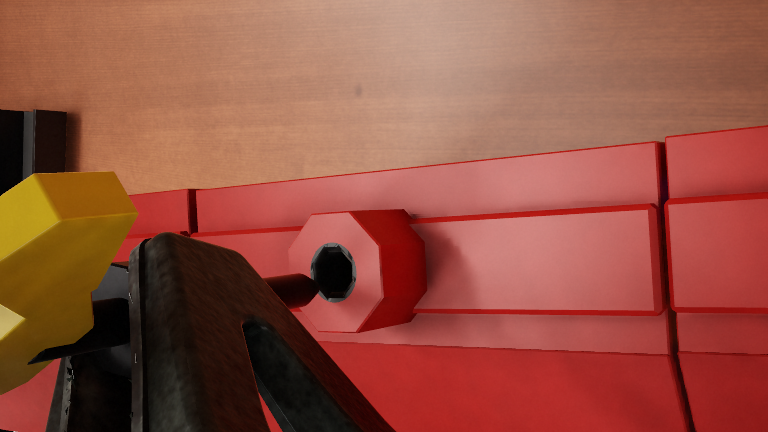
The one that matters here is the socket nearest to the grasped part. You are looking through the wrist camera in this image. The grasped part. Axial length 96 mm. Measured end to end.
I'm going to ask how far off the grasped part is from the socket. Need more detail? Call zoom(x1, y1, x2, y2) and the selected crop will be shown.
zoom(230, 200, 380, 350)
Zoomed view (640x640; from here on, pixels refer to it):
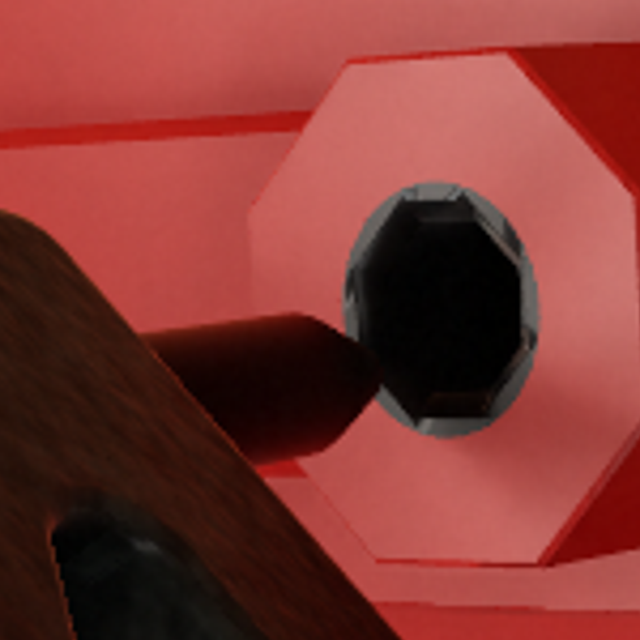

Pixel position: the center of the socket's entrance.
[439, 309]

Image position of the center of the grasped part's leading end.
[359, 374]

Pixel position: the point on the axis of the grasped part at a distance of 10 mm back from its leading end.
[246, 393]

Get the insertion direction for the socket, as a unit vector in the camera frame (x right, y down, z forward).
[0.60, -0.02, 0.80]

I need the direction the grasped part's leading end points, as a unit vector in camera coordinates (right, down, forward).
[0.38, 0.00, 0.92]

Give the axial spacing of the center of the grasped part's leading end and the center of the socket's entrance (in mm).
1.9 mm

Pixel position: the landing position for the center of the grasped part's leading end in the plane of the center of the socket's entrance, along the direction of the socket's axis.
[388, 370]

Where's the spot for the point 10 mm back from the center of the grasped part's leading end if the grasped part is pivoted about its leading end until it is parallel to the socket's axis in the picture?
[197, 395]

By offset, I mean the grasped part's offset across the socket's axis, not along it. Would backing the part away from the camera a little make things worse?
Yes

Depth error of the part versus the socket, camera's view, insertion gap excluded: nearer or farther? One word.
farther

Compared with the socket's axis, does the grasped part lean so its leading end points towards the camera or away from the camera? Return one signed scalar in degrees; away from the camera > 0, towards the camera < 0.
14
